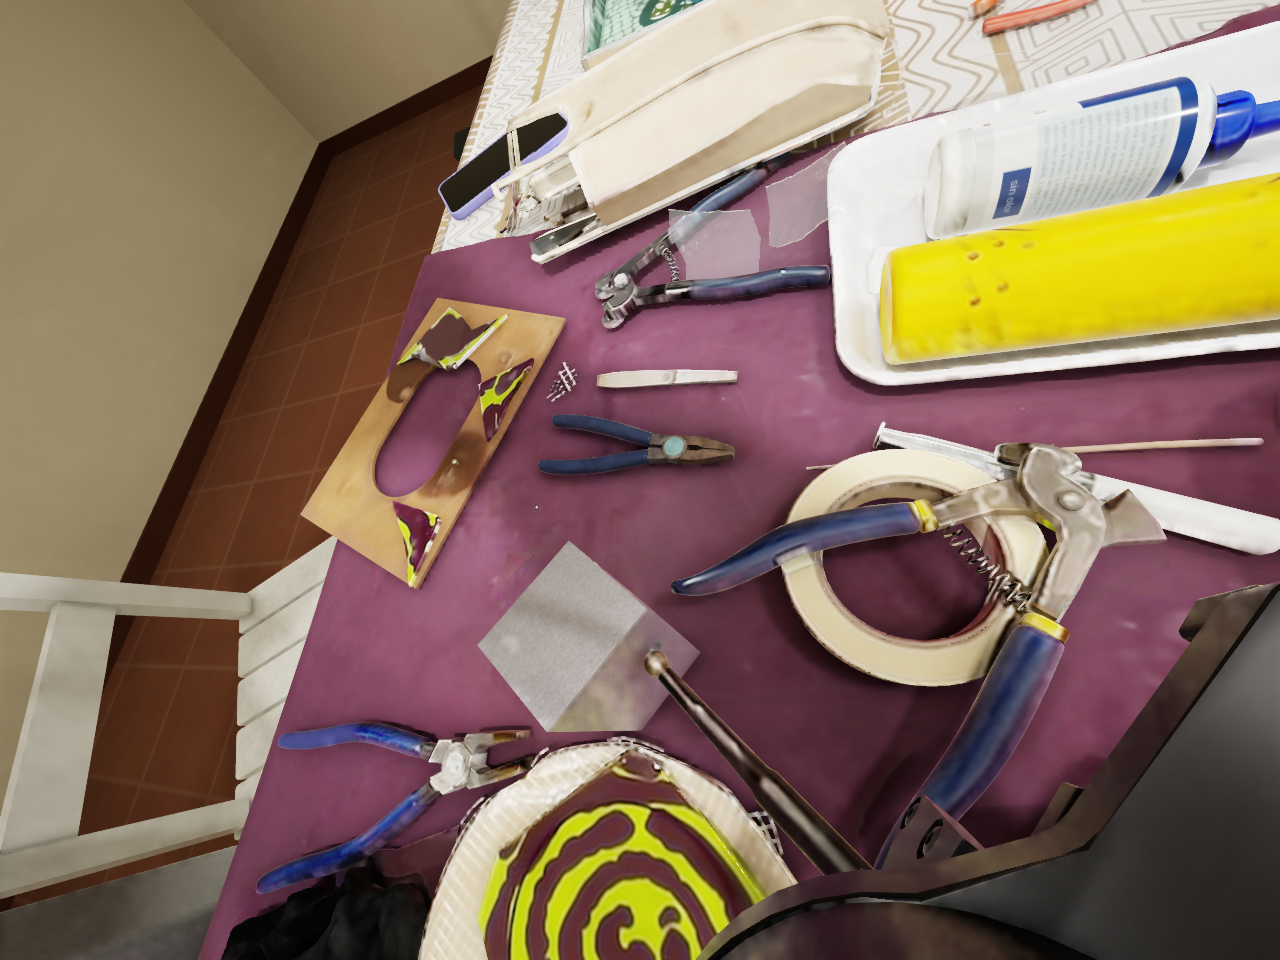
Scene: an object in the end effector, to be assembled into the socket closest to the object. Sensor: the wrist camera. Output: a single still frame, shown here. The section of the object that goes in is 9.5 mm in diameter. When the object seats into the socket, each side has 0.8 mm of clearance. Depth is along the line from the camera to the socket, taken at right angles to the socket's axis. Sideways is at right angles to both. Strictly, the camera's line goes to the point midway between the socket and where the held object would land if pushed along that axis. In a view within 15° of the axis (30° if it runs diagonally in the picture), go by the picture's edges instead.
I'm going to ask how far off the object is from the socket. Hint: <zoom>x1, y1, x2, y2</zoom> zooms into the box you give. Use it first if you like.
<zoom>600, 630, 720, 750</zoom>
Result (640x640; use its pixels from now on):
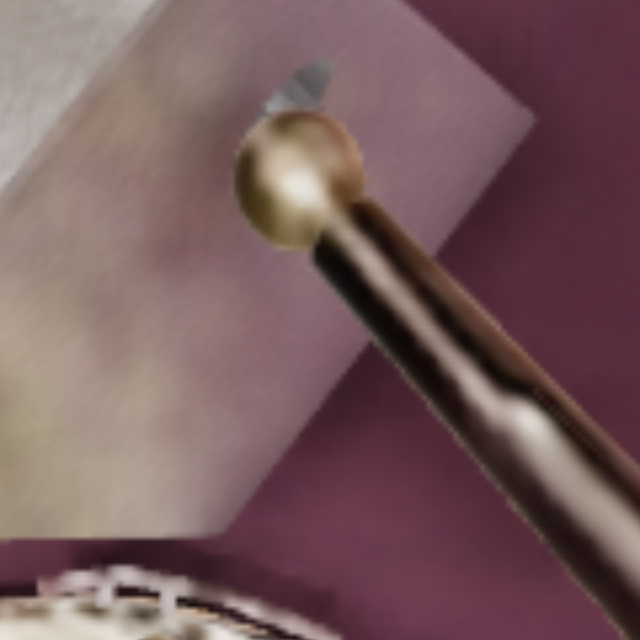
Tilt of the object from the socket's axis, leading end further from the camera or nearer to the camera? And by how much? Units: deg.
12 degrees further
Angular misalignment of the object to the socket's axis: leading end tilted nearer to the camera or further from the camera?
Further
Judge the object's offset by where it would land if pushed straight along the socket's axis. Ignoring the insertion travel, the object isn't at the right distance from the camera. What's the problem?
It's too close to the camera.
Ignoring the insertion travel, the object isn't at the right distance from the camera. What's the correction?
Move it farther from the camera.
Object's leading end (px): (257,134)
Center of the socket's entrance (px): (284,116)
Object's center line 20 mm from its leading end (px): (442,332)
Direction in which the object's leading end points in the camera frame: [-0.61, -0.41, 0.68]
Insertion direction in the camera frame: [-0.71, -0.49, 0.50]
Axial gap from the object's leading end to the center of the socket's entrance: 2.3 mm
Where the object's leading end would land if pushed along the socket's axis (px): (235,113)
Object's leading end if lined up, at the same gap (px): (305,136)
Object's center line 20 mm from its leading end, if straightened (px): (467,332)
